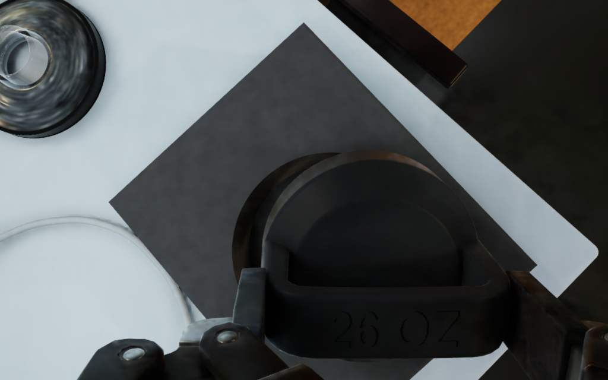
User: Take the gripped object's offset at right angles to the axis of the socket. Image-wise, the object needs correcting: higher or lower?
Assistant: Lower
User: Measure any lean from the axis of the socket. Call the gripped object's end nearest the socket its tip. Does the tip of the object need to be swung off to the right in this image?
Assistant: Yes.
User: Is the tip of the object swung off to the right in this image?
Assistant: No.
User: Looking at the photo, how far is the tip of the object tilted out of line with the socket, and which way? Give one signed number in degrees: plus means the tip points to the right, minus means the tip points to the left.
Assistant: -8°
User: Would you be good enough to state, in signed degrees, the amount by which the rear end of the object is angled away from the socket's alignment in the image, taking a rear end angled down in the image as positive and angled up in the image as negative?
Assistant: +21°
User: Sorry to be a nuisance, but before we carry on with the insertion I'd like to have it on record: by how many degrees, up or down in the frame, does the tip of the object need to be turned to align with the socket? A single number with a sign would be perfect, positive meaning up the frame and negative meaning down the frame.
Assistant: -21°
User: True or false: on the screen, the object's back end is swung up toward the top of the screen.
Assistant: False
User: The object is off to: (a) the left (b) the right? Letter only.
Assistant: b
